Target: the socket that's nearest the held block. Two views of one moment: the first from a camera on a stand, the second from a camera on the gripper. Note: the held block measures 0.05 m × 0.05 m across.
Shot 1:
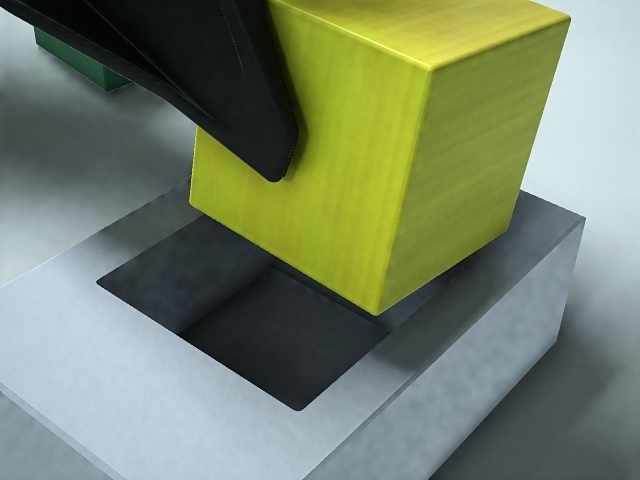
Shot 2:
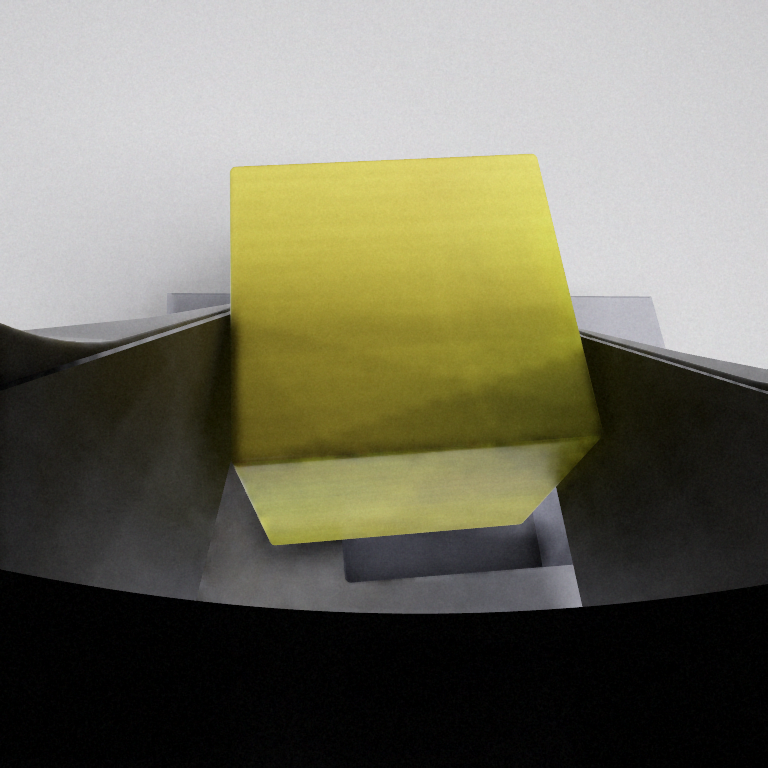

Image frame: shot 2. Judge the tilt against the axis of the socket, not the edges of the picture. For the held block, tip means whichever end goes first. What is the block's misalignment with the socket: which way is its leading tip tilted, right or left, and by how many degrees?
Right, 8 degrees
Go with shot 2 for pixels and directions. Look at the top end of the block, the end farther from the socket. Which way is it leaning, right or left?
Left
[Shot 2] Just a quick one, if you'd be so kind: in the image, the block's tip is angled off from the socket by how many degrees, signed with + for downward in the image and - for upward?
+2°
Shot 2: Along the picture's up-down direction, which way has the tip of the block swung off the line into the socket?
Downward
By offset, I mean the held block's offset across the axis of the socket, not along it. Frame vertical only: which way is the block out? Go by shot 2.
Toward the top
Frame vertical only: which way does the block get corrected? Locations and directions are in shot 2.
Toward the bottom
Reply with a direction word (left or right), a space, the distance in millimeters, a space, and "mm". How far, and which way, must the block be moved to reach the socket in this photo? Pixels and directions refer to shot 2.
right 17.7 mm
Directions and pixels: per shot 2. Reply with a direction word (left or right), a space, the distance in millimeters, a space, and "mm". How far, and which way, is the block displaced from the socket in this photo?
left 17.7 mm
